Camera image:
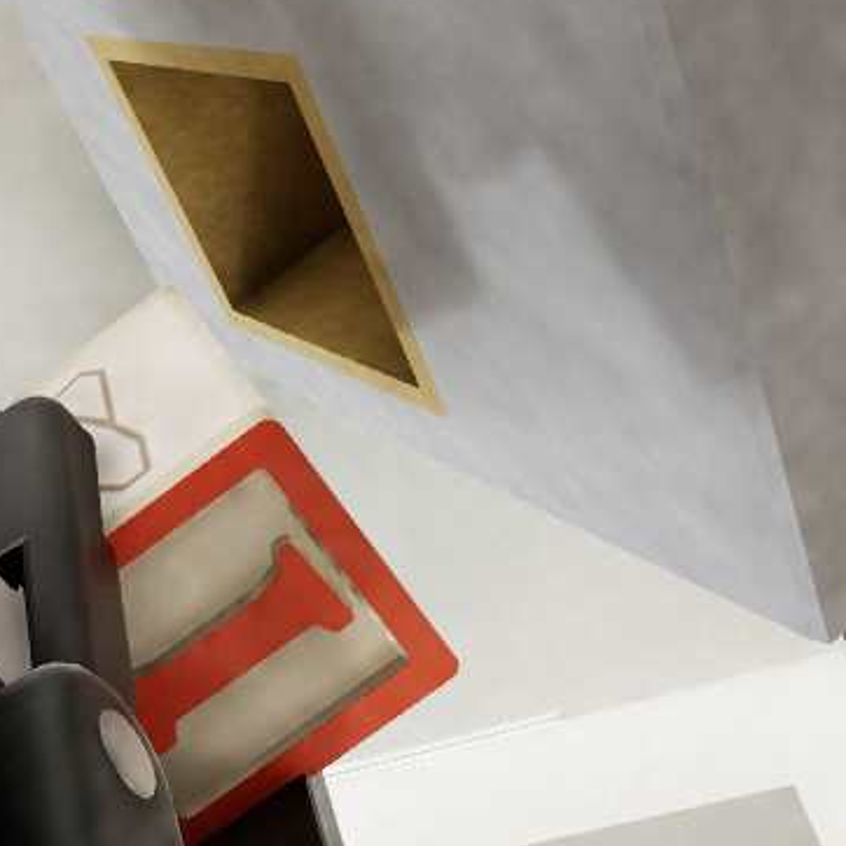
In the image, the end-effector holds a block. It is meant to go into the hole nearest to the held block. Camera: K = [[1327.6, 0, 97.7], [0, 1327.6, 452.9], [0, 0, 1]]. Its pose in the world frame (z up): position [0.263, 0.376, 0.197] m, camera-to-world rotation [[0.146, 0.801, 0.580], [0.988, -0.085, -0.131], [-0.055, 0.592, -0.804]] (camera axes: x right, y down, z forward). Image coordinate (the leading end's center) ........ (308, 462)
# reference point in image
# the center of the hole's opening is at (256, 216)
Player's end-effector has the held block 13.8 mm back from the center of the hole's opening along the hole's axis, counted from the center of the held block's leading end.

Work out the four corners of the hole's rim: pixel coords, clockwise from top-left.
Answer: (106, 59), (289, 82), (421, 389), (233, 311)
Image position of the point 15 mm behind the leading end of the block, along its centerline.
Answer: (167, 566)
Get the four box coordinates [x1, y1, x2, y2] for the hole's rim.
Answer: [106, 59, 421, 389]
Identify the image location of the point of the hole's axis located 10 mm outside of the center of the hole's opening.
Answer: (174, 277)
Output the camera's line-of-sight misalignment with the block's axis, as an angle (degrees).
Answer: 90°
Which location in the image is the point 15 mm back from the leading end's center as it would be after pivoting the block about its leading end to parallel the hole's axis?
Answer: (172, 571)
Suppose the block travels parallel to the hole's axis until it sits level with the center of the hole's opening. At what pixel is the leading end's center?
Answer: (428, 366)
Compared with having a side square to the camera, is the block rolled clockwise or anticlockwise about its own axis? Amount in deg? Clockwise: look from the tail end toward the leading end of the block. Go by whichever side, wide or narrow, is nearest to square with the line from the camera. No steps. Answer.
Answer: Clockwise, 32°
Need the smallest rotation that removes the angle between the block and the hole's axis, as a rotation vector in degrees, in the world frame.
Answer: [-13, -9, -7]
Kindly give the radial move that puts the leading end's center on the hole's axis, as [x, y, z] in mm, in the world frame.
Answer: [-7.9, -13.6, -16.1]
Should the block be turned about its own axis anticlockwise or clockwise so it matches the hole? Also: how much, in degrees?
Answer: Clockwise, 4°
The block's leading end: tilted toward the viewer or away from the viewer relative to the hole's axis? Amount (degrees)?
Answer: Toward, 17°
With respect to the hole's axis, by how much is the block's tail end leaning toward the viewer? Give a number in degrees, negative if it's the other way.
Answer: -17
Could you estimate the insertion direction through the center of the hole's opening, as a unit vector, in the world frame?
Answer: [-0.26, 0.80, -0.54]
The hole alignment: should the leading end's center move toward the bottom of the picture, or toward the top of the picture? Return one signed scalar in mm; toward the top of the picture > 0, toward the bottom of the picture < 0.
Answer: 20.2
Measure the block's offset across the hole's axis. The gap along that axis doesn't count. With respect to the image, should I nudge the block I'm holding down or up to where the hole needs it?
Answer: up
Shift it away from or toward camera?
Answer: Away
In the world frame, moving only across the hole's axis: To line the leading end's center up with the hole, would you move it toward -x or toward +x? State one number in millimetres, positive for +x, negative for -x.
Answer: -7.9
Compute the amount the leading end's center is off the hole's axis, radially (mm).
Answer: 22.6 mm
